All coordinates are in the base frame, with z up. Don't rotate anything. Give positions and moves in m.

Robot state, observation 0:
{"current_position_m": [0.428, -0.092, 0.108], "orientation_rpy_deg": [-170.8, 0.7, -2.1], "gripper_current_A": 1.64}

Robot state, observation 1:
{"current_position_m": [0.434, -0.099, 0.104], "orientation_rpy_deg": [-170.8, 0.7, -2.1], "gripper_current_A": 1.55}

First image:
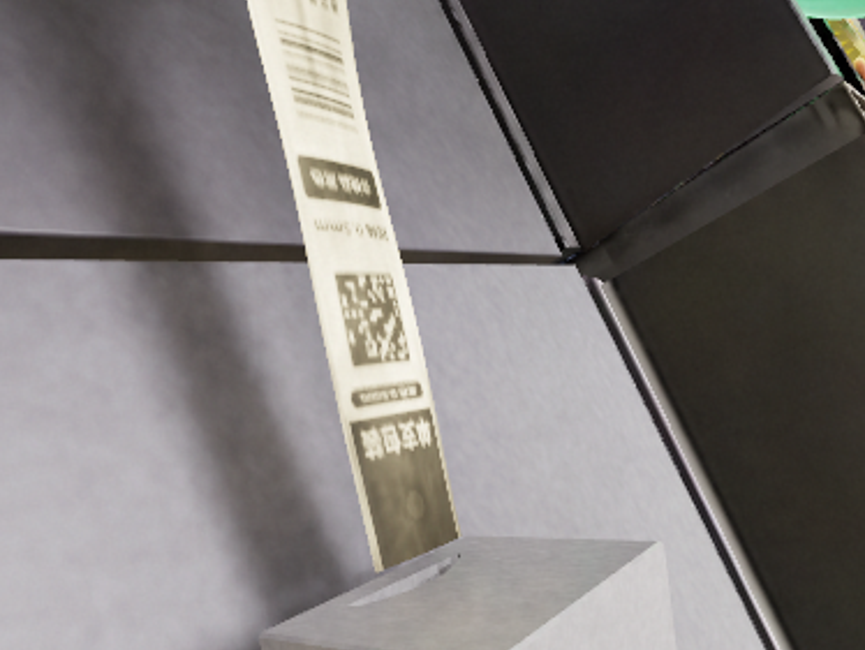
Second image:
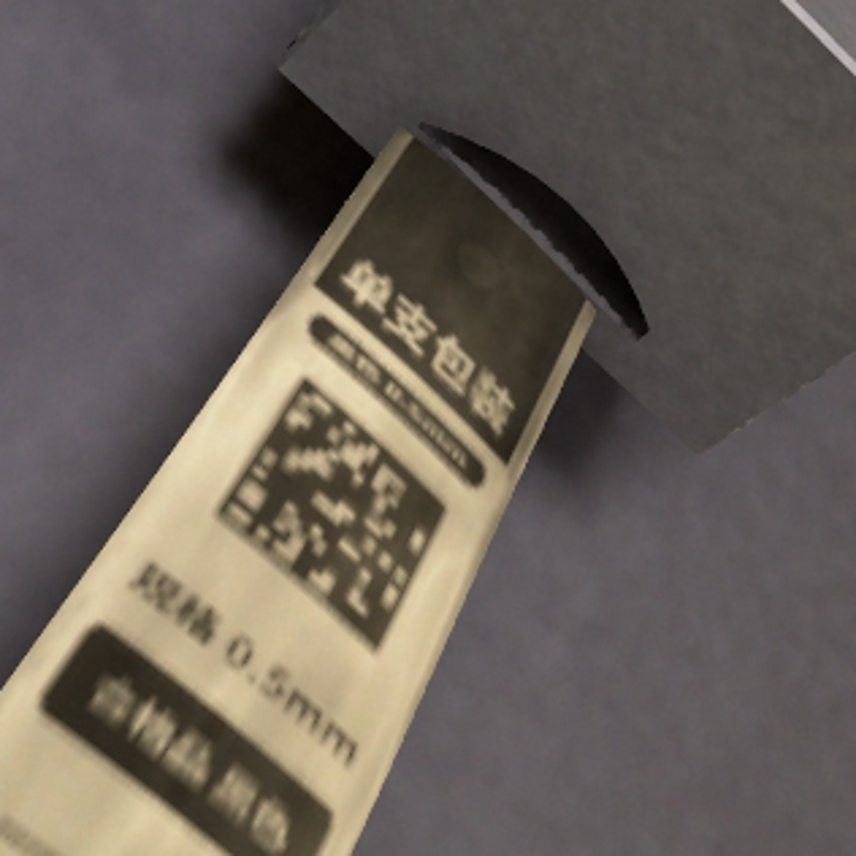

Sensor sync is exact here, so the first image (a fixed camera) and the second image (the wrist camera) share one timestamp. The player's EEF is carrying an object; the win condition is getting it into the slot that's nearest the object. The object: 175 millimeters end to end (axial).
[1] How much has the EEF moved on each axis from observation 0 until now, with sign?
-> [0.006, -0.007, -0.004]

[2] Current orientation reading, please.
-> [-170.8, 0.7, -2.1]

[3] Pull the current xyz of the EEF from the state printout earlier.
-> [0.434, -0.099, 0.104]

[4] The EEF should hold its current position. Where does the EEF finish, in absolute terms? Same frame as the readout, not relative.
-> [0.434, -0.099, 0.104]
